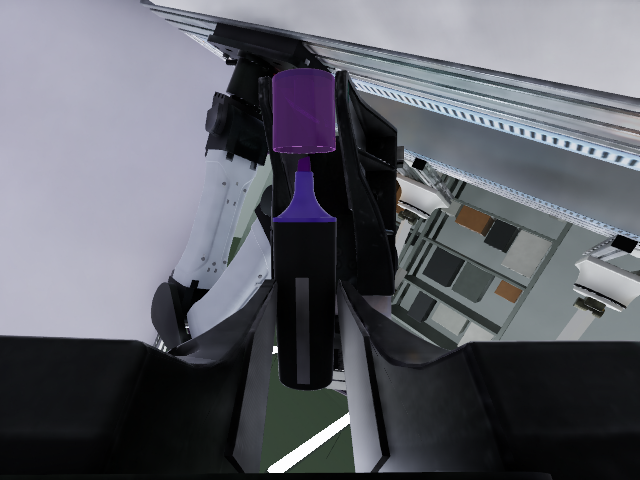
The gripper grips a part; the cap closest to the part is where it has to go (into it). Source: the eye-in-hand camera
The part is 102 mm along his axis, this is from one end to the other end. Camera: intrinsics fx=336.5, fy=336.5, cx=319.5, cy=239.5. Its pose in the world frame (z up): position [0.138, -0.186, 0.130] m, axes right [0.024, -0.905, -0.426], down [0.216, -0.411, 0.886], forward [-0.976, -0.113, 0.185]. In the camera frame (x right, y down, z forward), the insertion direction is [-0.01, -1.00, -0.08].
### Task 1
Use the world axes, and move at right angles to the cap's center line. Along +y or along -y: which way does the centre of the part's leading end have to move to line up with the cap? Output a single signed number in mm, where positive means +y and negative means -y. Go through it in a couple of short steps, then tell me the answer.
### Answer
Move right ≈ 0.1 mm, along [-0.02, -0.91, -0.42]
Move farther from the camera ≈ 1.5 mm, along [-0.99, -0.04, 0.14]
y: 0.1 × -0.91 + 1.5 × -0.04 = -0.2 mm
Final answer: -0.2
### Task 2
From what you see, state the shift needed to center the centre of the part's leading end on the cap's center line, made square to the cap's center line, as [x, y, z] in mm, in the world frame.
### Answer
[-1.5, -0.1, 0.2]
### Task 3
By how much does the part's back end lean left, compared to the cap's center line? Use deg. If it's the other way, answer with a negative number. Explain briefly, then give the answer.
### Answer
Leading end at [304, 156]
50 mm back along its center line: [305, 272]
If it were straight, that would be at [305, 272]
The difference has a component of 0.1 px left
At about 2.28 px/mm, that's 0.1 / 2.28 = 0.0 mm
Its back end leans asin(0.0 / 50) = 0° that way
Final answer: 0
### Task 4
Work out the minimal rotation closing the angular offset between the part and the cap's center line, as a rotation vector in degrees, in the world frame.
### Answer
[0, 1, 0]
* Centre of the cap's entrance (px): [304, 149]
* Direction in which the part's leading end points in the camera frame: [0.00, -1.00, -0.09]
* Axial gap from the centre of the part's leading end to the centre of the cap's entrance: 3.0 mm
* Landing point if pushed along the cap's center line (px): [304, 149]
